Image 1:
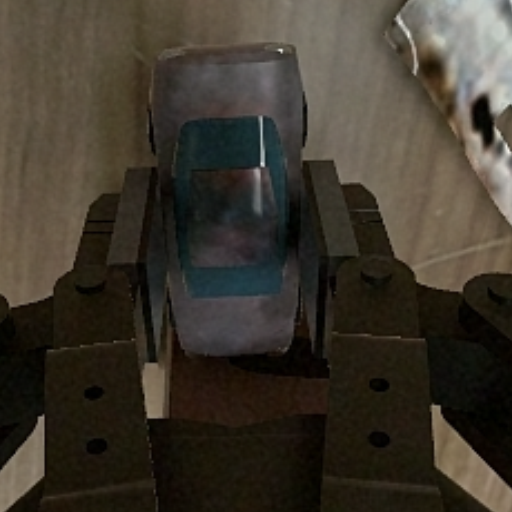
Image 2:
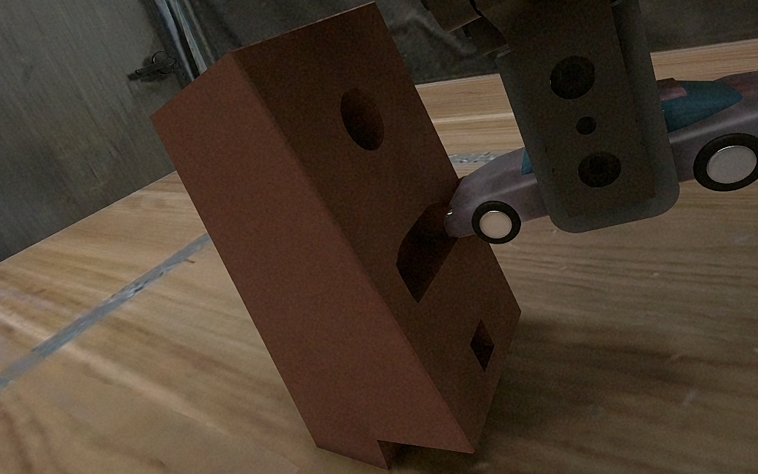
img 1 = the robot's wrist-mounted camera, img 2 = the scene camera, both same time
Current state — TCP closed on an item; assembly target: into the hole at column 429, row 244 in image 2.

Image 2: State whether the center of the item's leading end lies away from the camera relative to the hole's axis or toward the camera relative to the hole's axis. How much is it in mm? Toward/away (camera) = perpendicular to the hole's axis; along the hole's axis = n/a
away, 11.2 mm
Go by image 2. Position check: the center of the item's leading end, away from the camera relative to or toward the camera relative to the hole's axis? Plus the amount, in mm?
away, 11.2 mm
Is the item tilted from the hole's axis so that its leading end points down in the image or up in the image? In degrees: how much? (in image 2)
down, 2°
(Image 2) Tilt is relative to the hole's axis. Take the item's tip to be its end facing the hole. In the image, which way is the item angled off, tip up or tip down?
Tip down
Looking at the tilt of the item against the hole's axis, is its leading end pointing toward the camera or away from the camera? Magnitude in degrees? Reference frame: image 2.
toward, 9°
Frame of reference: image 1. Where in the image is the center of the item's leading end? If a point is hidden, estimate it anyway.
(236, 352)
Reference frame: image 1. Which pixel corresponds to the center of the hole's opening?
(290, 355)
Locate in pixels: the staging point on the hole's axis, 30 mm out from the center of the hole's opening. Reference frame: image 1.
(315, 254)
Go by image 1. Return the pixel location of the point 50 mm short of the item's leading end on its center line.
(229, 159)
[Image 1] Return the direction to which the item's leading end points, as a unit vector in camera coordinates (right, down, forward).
[0.06, 0.76, 0.64]
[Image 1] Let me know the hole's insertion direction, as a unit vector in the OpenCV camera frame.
[-0.10, 0.74, 0.66]
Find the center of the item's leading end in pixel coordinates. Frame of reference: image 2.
(449, 208)
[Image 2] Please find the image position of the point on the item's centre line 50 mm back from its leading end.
(666, 144)
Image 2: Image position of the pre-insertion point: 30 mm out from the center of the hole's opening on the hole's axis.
(549, 219)
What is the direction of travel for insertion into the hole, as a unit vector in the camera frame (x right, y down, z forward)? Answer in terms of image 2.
[-0.76, 0.18, 0.63]
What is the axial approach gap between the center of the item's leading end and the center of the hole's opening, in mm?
1.7 mm
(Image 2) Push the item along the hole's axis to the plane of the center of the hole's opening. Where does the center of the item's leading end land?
(444, 210)
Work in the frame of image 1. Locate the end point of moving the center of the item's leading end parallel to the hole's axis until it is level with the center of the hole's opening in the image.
(235, 358)
